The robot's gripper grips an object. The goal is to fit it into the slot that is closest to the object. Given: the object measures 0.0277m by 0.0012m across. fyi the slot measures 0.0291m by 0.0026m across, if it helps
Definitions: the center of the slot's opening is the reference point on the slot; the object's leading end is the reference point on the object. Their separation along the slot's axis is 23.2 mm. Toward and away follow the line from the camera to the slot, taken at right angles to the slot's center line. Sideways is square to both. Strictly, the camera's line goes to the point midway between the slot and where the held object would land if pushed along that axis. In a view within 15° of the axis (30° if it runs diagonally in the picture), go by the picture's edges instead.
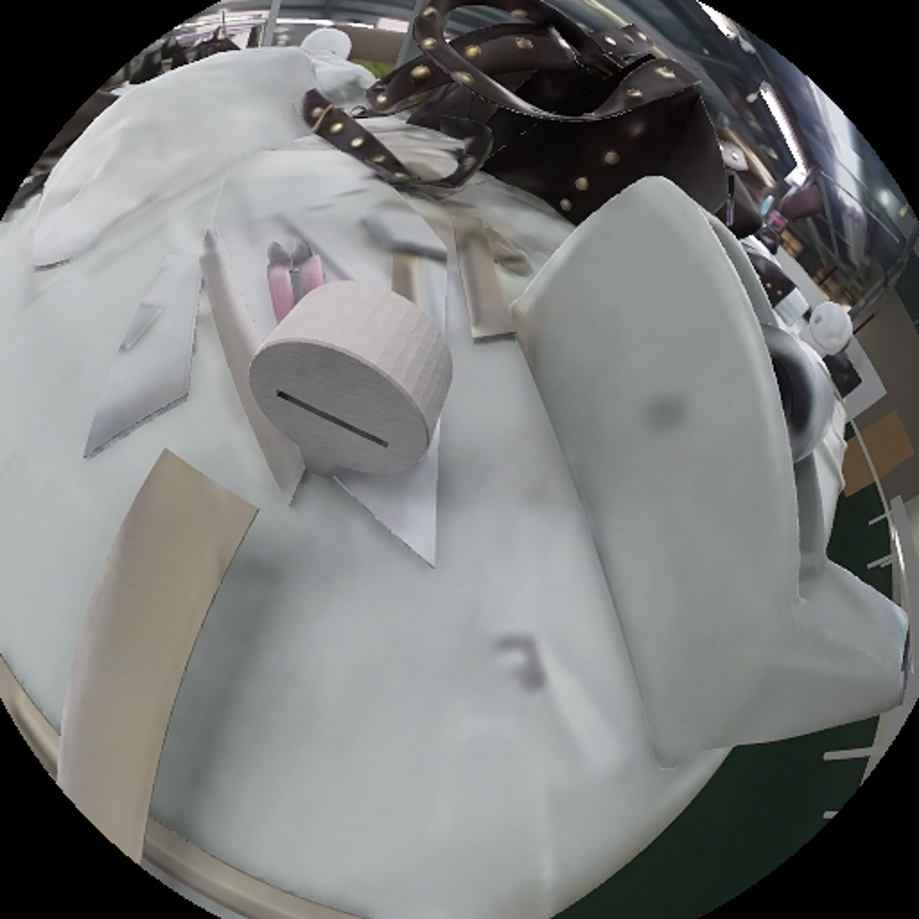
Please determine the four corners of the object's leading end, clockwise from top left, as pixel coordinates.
[165, 447], [260, 504], [261, 505], [167, 449]

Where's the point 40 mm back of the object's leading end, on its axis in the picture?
[134, 641]

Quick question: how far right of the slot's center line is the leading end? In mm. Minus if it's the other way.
-17.9

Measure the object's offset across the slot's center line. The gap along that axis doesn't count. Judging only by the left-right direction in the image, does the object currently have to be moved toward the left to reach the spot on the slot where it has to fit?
No

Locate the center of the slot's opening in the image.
[331, 419]

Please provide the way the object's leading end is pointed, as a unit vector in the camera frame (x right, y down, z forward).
[0.31, -0.82, 0.48]

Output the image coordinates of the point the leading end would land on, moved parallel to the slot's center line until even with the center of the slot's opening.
[260, 393]

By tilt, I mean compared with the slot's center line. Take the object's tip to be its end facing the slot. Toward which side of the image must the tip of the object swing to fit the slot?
Left

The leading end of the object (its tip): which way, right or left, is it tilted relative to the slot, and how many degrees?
Right, 2°

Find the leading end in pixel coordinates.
[209, 475]

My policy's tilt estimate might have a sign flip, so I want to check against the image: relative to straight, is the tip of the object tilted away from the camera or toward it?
The tip is tilted toward the camera.

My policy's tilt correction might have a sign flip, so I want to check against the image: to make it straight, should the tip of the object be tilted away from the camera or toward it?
The tip should be tilted away from the camera.
